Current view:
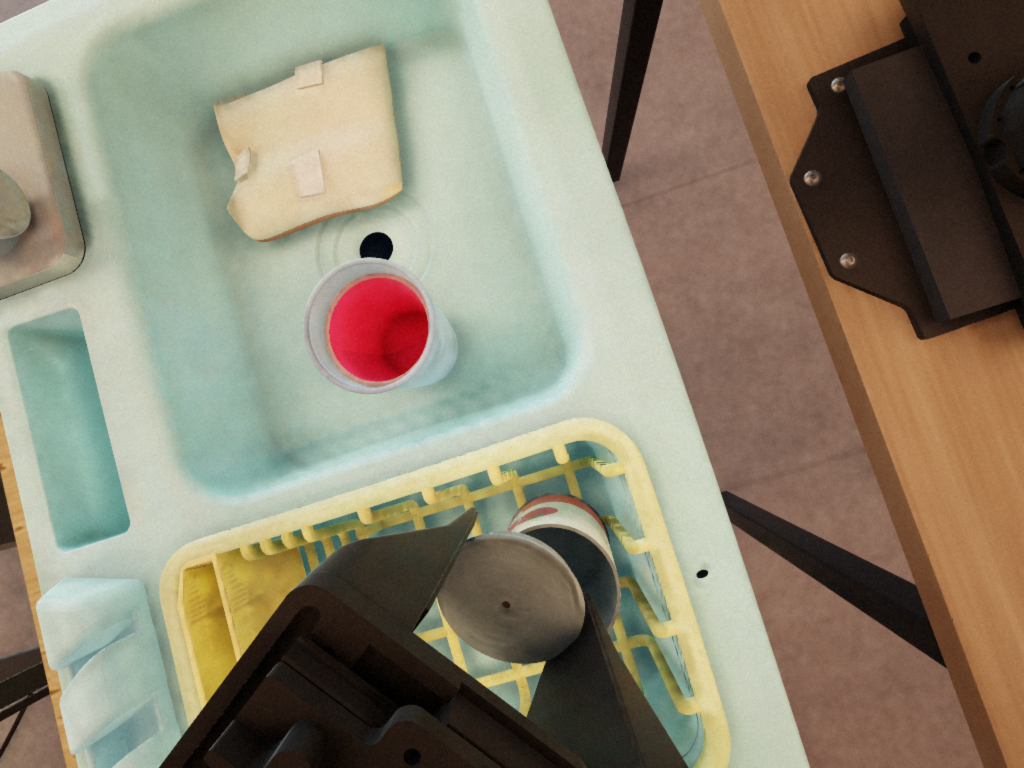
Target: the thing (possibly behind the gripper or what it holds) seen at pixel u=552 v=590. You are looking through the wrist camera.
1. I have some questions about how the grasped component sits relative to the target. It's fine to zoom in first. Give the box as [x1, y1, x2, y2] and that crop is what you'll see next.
[320, 400, 660, 740]
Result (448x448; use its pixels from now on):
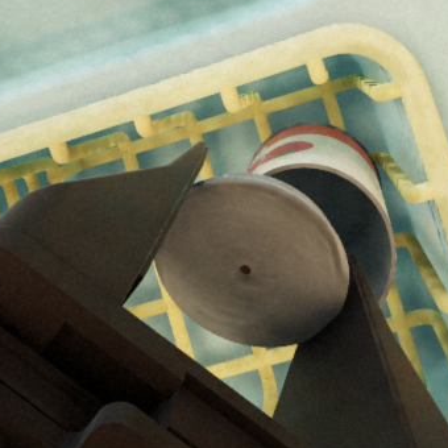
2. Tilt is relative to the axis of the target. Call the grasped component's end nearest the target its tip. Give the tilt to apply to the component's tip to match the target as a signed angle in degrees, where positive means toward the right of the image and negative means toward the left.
-4°
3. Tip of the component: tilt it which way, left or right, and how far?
4° to the left
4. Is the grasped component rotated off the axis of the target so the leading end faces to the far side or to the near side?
near side
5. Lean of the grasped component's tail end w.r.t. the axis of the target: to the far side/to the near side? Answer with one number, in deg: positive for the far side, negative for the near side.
21
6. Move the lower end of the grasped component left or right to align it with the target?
right
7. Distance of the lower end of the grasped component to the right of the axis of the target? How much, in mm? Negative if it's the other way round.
-12.9
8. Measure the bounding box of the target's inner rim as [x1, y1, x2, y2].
[225, 168, 390, 336]
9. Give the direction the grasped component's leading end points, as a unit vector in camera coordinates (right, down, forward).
[0.23, -0.29, 0.93]
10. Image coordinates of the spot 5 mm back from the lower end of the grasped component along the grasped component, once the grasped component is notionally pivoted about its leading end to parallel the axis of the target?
(251, 254)
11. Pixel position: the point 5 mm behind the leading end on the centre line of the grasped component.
(249, 261)
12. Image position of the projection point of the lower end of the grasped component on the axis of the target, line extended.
(305, 267)
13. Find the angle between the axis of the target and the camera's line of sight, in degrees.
20
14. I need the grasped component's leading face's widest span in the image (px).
175
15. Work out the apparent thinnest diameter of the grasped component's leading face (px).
137
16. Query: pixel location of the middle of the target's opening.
(306, 251)
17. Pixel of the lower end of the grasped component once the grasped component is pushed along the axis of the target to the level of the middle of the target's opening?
(258, 232)
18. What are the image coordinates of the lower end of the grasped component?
(253, 247)
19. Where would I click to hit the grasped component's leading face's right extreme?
(339, 269)
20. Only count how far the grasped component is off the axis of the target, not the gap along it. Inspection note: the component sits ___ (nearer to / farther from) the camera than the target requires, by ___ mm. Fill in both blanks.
Nearer to, 2.2 mm
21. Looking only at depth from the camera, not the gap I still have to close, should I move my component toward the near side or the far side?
Toward the far side.
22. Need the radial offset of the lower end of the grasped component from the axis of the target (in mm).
13.1
